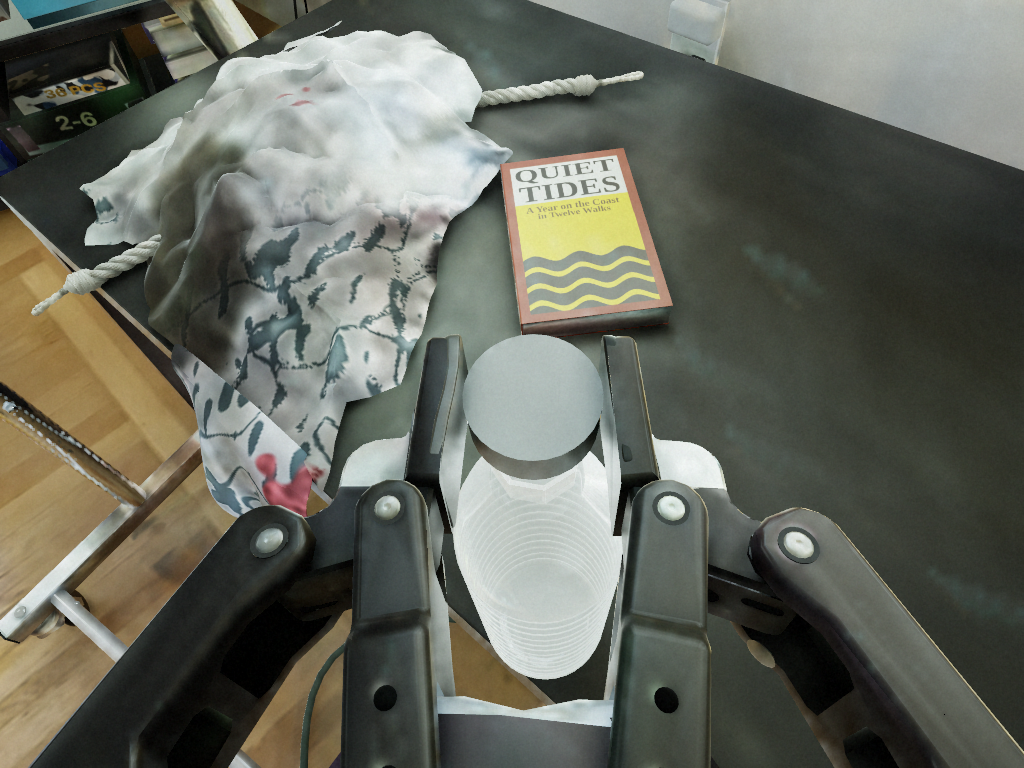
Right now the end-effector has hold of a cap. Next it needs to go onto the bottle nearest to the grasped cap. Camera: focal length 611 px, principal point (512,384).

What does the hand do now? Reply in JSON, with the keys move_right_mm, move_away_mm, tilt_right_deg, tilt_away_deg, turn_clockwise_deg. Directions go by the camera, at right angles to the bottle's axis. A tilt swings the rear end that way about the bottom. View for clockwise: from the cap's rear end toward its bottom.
{"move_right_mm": 0.0, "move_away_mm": 5.6, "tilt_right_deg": 0, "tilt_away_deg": 7, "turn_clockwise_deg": 0}
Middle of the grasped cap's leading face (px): (533,417)
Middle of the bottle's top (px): (535,448)
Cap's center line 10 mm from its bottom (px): (532,398)
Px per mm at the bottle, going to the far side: 3.3
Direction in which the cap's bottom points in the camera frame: [0.05, 0.46, 0.89]
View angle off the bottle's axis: 28 deg
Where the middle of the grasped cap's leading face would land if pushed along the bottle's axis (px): (536,467)
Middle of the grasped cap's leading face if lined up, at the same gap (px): (532,396)
